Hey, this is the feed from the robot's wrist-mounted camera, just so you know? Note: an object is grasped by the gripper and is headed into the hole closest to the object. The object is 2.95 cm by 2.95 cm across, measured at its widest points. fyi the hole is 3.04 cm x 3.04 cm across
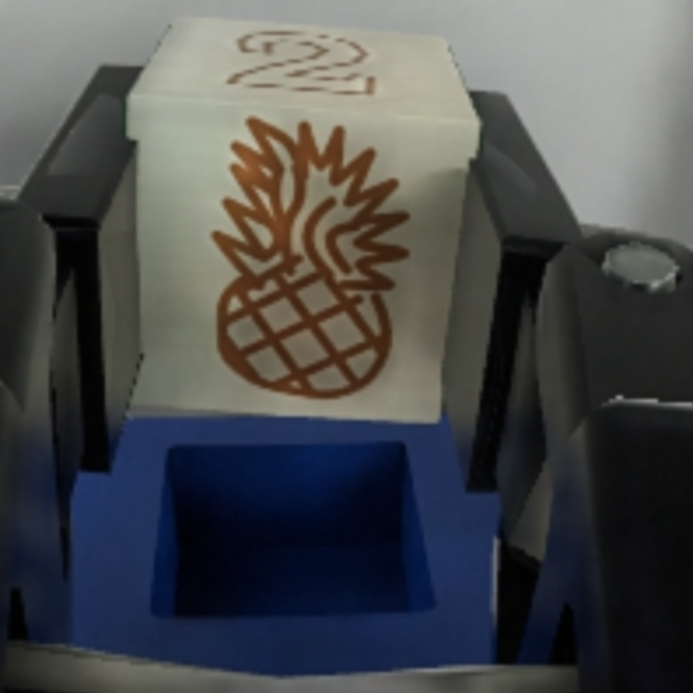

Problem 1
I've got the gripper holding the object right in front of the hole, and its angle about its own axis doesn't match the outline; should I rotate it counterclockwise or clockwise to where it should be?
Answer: Rotate it 3° counterclockwise.

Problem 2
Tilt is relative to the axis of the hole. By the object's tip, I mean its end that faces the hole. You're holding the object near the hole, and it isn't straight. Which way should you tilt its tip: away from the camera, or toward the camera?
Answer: away

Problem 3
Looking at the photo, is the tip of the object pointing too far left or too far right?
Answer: It's pointing too far left.
